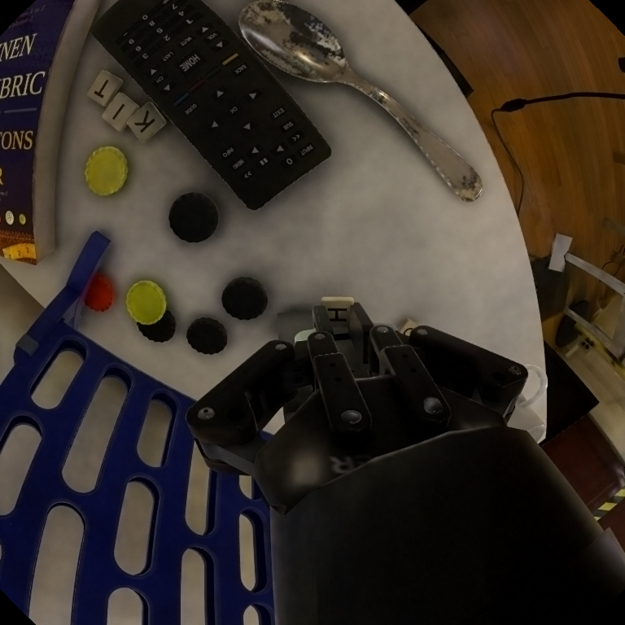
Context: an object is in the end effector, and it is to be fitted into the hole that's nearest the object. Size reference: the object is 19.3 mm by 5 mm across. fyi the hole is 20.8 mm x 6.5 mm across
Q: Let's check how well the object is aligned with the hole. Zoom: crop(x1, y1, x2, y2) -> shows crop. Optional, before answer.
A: crop(300, 270, 400, 370)
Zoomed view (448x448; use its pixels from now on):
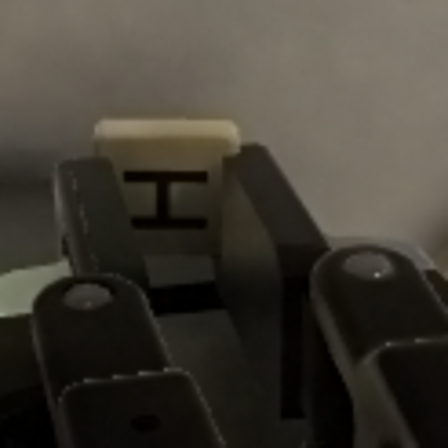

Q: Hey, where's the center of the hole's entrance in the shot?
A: (167, 300)

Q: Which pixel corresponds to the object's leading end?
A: (164, 250)

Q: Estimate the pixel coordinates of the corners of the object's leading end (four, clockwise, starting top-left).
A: (97, 239), (232, 241), (233, 260), (95, 258)

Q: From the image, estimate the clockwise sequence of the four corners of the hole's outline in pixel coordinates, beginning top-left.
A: (93, 293), (231, 280), (241, 306), (100, 320)

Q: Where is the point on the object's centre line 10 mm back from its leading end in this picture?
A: (165, 187)

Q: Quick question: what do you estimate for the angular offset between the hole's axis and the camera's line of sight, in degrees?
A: 52.3

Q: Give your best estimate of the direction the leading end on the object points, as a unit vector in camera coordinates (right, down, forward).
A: [0.03, 0.87, 0.49]

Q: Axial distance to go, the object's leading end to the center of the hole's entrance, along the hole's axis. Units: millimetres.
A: 10.1 mm

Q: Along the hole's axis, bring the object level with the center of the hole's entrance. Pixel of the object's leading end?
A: (162, 307)

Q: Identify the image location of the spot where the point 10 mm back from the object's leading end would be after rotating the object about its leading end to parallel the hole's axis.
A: (167, 189)

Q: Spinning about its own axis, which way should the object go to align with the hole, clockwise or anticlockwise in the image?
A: It should go anticlockwise.

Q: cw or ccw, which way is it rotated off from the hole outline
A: cw

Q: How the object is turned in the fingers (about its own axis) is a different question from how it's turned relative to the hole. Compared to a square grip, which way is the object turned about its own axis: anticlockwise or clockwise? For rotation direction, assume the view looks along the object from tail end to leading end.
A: clockwise

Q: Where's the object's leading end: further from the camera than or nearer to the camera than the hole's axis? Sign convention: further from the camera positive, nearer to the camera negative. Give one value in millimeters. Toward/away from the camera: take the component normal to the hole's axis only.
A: -1.7

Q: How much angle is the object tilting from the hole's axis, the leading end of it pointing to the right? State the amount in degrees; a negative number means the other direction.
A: 1.3

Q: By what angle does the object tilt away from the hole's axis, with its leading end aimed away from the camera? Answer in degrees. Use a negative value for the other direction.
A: -3.2

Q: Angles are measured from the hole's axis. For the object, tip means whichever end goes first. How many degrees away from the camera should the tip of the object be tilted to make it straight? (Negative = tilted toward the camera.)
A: 3.2°
